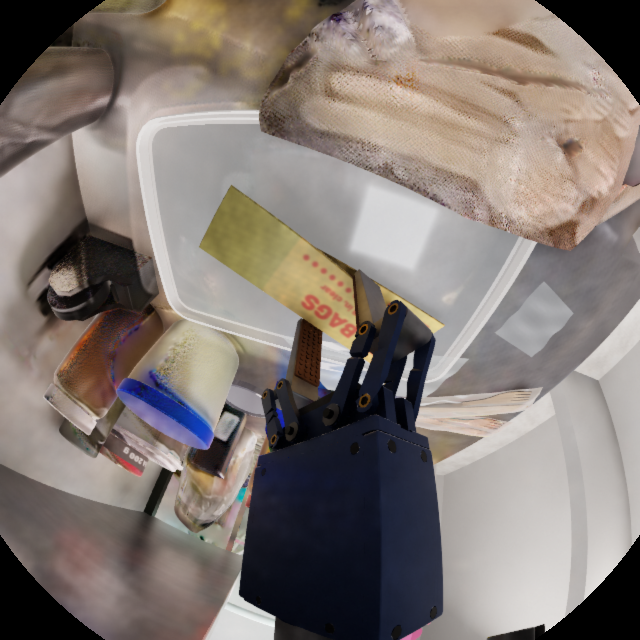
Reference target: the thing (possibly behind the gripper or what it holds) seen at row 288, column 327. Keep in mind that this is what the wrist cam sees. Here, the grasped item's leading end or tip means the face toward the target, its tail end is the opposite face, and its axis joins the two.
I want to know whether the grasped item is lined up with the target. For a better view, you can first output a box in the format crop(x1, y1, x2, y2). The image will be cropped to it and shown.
crop(140, 120, 500, 480)
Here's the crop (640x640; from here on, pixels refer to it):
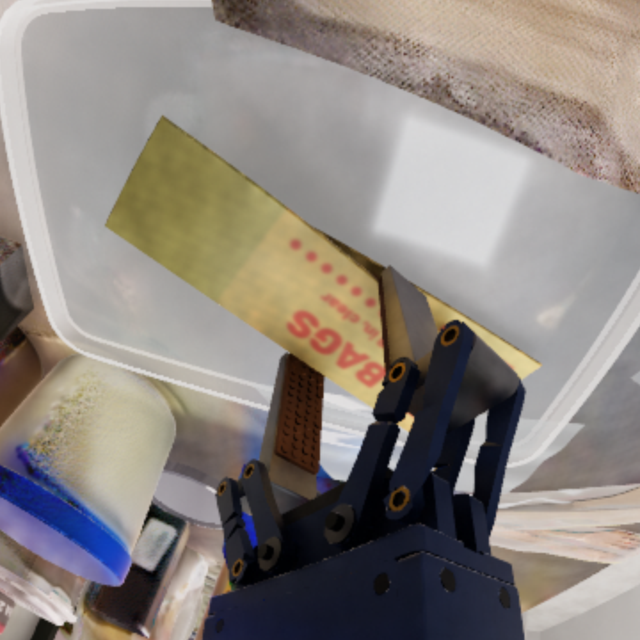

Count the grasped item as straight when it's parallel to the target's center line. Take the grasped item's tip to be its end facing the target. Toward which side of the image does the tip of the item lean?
Left

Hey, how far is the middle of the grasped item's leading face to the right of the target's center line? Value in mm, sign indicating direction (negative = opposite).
0.3

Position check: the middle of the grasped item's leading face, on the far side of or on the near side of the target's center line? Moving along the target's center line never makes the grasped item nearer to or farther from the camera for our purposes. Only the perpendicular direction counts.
Near side

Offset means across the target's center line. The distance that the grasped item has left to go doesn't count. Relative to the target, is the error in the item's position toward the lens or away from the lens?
Toward the lens

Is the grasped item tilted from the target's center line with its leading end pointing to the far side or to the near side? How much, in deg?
Far side, 4°

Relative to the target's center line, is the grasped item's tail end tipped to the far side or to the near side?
Near side
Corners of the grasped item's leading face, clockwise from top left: [165, 115], [511, 394], [429, 443], [99, 222]
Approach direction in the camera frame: [0.22, -0.68, 0.70]
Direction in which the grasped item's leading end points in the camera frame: [0.06, -0.67, 0.74]
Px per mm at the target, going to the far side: 1.8
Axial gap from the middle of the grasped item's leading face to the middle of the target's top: 14.1 mm
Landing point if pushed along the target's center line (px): [335, 295]
